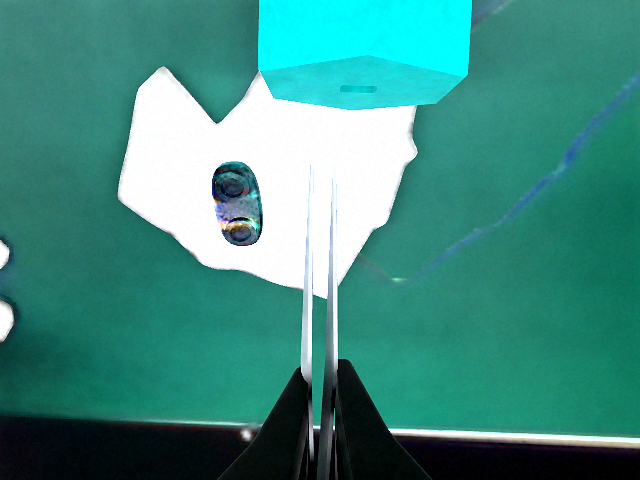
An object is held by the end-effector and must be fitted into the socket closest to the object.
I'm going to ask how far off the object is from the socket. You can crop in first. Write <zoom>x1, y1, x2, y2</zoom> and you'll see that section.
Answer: <zoom>160, 10, 460, 310</zoom>
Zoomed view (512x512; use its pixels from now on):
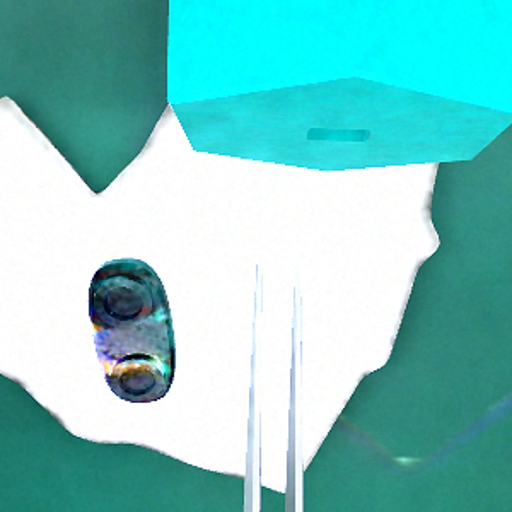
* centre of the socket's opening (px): (338, 135)
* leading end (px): (278, 264)
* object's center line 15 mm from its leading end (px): (275, 379)
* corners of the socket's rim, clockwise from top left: (307, 128), (372, 130), (366, 141), (306, 140)
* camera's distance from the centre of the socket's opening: 10.4 cm
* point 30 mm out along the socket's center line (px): (329, 369)

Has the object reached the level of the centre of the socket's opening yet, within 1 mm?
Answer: no
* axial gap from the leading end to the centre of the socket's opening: 17 mm
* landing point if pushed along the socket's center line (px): (282, 134)

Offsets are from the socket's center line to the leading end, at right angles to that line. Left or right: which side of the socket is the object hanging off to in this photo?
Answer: left

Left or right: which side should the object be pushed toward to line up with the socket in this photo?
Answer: right

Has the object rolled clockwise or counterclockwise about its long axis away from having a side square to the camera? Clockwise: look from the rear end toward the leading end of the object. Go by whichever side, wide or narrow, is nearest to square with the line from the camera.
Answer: clockwise

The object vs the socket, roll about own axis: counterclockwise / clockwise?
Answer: clockwise
